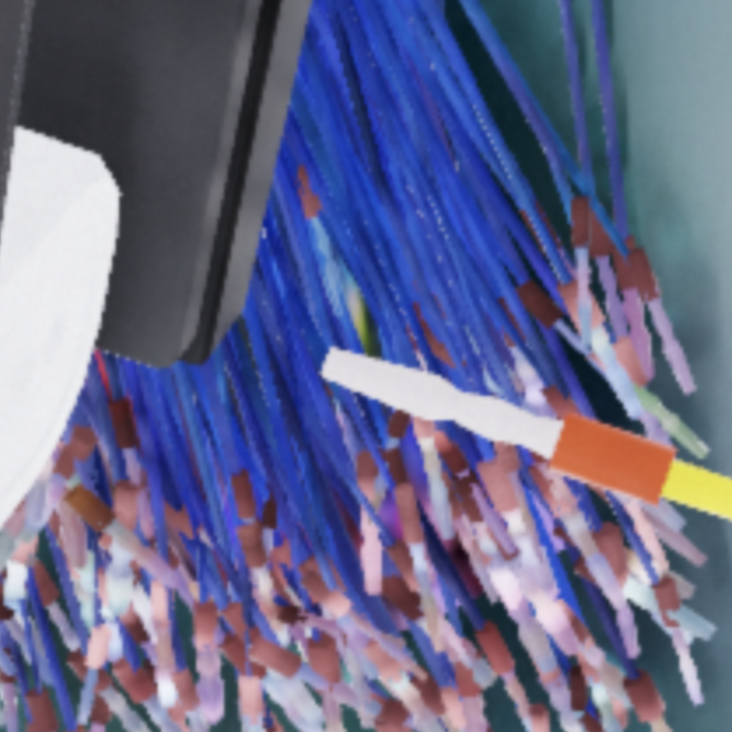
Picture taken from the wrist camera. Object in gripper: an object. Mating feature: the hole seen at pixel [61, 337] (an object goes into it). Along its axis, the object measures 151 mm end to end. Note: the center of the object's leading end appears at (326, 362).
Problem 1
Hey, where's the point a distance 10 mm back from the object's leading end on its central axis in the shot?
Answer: (520, 427)
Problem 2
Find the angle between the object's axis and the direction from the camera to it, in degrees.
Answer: 83
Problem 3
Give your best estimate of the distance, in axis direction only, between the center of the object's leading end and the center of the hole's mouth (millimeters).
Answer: 12.6
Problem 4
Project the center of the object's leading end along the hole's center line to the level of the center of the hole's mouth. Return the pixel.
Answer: (80, 276)
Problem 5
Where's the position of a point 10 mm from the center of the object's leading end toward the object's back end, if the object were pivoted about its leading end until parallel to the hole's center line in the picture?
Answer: (519, 429)
